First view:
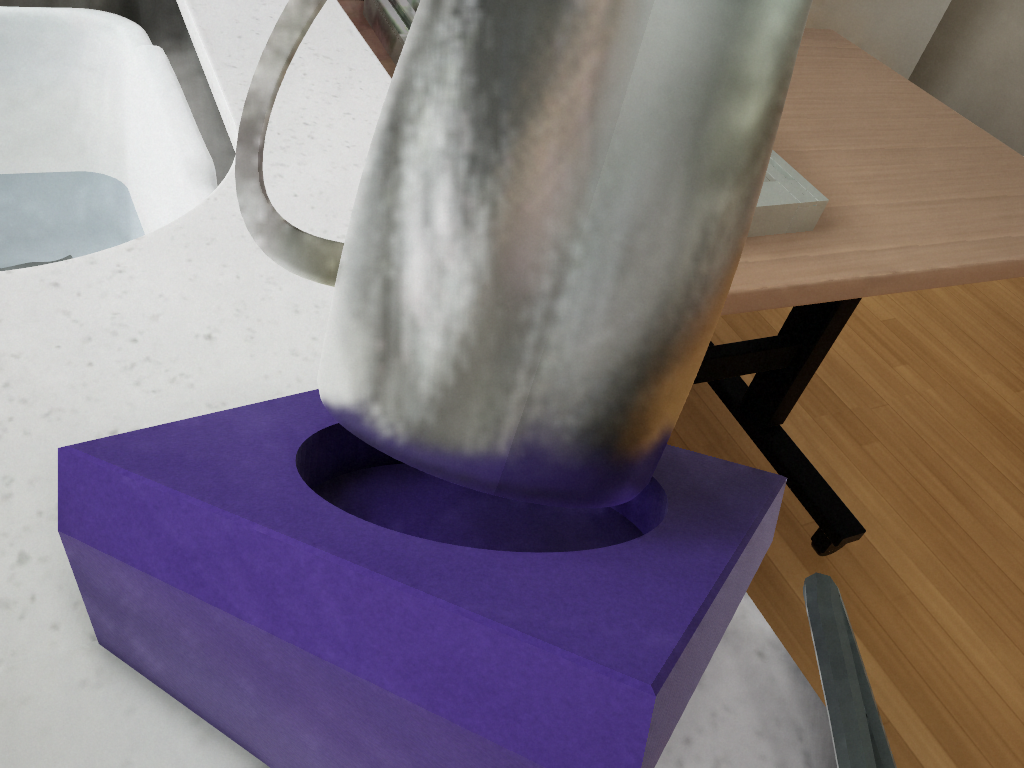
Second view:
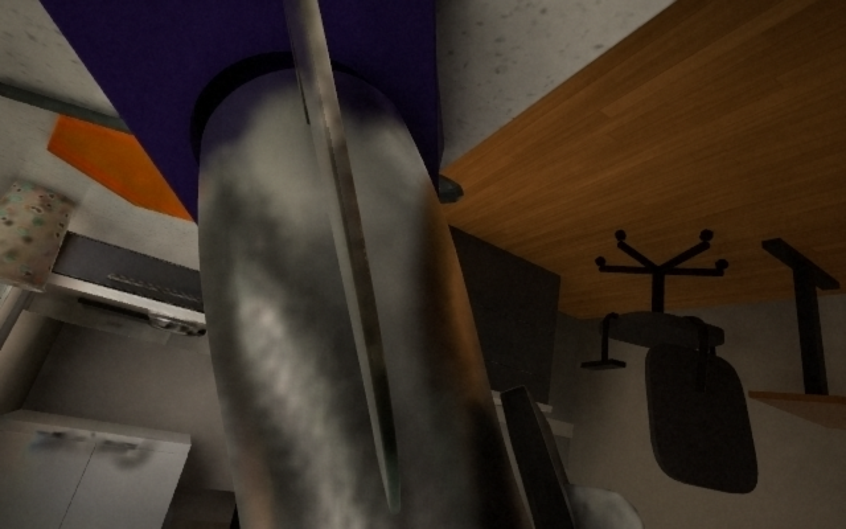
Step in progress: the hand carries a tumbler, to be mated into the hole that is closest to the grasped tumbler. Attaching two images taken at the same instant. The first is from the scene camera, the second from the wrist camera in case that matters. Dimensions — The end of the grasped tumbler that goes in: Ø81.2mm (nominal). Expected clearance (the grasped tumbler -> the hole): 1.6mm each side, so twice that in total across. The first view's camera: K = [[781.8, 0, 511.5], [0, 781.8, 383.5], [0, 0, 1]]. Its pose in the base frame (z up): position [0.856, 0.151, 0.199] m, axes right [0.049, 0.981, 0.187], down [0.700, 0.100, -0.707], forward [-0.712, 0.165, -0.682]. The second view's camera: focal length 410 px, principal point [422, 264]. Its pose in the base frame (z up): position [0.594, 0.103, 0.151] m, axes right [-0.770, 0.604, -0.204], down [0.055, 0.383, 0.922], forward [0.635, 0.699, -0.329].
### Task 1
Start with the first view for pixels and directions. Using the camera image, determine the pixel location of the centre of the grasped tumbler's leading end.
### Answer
[482, 432]

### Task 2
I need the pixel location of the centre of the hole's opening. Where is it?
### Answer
[484, 467]

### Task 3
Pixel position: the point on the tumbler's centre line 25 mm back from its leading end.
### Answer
[514, 333]

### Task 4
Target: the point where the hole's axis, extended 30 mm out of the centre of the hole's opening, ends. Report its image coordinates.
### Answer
[502, 340]

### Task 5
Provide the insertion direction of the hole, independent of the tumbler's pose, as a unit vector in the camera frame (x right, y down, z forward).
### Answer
[-0.14, 0.96, 0.23]

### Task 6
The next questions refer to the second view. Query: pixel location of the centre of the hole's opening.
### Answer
[303, 154]

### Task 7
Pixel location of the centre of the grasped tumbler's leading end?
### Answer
[312, 153]

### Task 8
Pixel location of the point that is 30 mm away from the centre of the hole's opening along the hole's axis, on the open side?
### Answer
[305, 202]

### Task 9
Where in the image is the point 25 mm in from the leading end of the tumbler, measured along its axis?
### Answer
[322, 200]

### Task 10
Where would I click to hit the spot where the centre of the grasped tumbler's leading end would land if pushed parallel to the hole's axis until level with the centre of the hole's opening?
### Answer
[311, 144]

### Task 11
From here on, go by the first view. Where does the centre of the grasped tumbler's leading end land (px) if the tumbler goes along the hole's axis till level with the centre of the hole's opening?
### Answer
[479, 458]

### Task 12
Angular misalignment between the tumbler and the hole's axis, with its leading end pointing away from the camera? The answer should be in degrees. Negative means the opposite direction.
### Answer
0

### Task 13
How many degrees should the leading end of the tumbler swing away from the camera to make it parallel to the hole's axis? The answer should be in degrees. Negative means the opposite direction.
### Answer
0

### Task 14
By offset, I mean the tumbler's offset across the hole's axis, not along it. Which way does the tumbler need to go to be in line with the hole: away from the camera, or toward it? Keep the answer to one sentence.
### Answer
It needs to go toward the camera.

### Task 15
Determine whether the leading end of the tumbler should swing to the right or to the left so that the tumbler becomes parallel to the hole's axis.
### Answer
right

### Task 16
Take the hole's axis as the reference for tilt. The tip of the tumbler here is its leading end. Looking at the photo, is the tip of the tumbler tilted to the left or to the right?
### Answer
To the left.
